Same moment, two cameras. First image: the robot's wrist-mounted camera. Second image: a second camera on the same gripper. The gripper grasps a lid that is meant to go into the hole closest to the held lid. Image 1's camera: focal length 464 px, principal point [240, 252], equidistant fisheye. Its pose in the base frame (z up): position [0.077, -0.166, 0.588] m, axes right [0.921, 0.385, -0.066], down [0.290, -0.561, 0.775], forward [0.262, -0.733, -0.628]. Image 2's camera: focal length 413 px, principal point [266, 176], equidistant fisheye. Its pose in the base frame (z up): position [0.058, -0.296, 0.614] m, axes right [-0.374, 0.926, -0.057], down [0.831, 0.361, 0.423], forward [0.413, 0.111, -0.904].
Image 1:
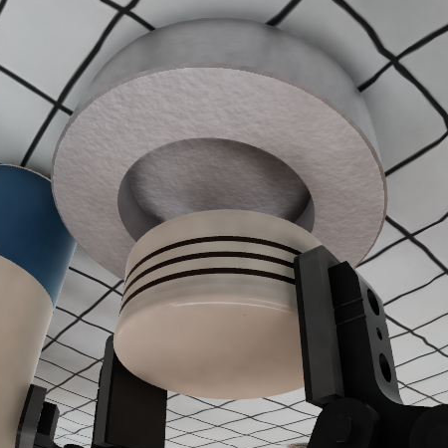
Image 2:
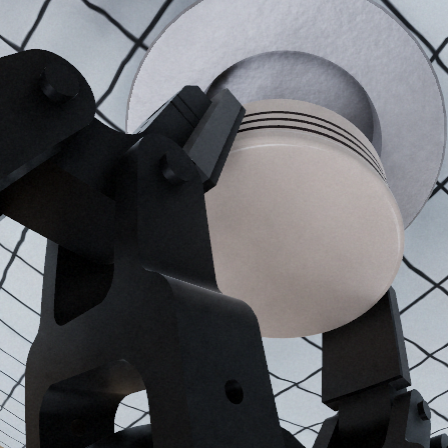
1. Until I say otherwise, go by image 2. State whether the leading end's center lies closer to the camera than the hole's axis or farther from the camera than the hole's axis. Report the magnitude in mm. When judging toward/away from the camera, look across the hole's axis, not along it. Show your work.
Image 2: leading end at [280, 200], hole at [285, 148]
Image 1: leading end at [229, 281], hole at [214, 217]
Let g be the gap along the axis, d the offset away from image 2's camera, and s the offset to the right in image 2
s ≈ -0.6 mm
In image 2 it looks 15.7 mm out along the axis: 0.36 g + 0.93 d + 0.01 s = 15.7
In image 1 it looks 18.4 mm out along the axis: 0.73 g - 0.07 d - 0.68 s = 18.4
Solving: g = 25.3 mm, d = 7.1 mm
=> farther, 7.1 mm
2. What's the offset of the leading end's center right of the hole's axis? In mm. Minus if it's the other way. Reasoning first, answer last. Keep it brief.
Leading end at [280, 200], hole at [285, 148]
Gap along the axis ≈ 25.2 mm
Pushed straight in, it lands at [282, 166]
Its miss has a component of 1.7 px left
Scale that way ≈ 2.88 px/mm
Offset = 1.7 / 2.88 = 0.6 mm
=> -0.6
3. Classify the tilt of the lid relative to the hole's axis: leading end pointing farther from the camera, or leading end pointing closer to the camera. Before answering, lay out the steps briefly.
If it were straight, the lid would be seen about 28° from end-on
It's seen about 32° from end-on
Its back end leans 32 - 28 = 4° farther from the camera, so its leading end points closer to the camera
=> closer
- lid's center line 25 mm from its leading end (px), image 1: [228, 355]
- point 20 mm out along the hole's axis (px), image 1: [208, 264]
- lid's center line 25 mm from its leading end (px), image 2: [276, 254]
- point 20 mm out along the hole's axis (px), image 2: [284, 171]
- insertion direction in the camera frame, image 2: [0.06, -0.42, 0.90]
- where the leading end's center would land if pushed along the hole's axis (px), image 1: [235, 220]
